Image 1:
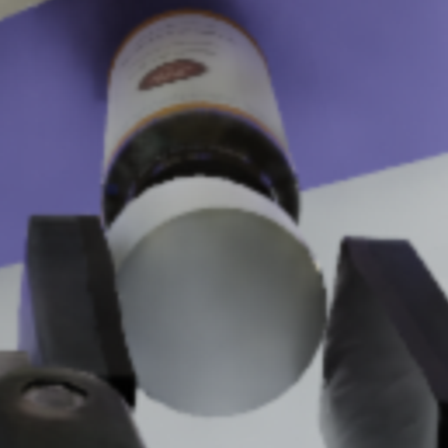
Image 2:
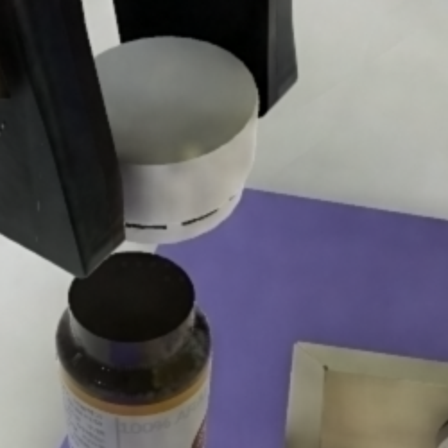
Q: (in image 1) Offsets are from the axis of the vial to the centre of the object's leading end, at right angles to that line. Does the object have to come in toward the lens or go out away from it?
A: out
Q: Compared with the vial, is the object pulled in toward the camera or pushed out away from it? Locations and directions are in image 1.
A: Pulled in
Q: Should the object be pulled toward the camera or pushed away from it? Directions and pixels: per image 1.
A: pushed
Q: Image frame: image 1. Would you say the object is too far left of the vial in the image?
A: Yes
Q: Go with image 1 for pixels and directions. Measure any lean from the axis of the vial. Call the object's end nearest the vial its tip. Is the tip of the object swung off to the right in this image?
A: No.
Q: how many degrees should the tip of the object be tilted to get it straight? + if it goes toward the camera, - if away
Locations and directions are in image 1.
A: +4.1°
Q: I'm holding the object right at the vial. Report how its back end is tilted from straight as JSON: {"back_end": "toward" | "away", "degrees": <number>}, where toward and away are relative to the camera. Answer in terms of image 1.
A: {"back_end": "toward", "degrees": 4.1}
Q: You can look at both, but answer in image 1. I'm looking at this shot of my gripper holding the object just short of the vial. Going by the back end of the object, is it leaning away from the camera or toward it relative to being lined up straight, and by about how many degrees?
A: Toward the camera, 4.1°
